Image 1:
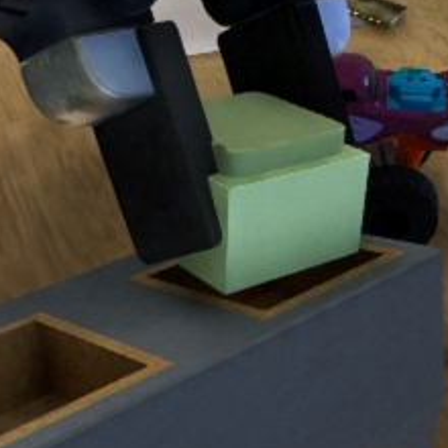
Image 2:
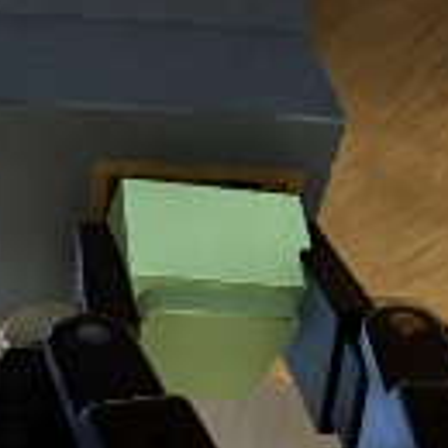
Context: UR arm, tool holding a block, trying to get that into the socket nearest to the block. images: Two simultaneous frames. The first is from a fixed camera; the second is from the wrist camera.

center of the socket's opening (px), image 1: (265, 265)
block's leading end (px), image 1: (241, 241)
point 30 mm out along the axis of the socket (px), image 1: (248, 104)
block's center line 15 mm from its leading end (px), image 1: (245, 166)
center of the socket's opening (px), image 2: (186, 247)
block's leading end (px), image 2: (186, 243)
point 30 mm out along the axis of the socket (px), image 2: (207, 370)
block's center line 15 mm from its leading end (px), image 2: (196, 314)
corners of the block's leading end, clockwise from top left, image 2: (121, 177), (300, 195), (241, 299), (82, 287)
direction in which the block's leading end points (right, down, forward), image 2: [0.01, -0.77, 0.64]
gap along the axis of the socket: 4 mm
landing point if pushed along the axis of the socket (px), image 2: (184, 228)
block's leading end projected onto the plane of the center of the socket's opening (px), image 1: (243, 262)

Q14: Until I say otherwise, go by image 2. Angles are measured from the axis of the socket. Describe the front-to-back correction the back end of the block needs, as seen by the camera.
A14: Leaning toward the camera

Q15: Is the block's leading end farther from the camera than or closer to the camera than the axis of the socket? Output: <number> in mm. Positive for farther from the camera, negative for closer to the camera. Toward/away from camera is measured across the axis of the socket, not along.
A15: -5

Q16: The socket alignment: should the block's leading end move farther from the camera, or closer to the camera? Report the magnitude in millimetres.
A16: 5 mm farther

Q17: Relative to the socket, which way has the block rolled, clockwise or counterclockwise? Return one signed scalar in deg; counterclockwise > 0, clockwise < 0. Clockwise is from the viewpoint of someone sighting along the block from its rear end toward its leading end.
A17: -6

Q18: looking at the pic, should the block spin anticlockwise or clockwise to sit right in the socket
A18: anticlockwise

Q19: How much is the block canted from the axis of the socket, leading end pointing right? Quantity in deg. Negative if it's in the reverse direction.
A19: 2

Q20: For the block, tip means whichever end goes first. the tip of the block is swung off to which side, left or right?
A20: right

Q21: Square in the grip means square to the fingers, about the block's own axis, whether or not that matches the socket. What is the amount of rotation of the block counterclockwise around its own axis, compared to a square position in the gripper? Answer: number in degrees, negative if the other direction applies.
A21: -9

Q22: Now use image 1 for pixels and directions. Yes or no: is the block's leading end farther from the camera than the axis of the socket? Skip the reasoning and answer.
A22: yes

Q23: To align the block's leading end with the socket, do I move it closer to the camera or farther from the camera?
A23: closer
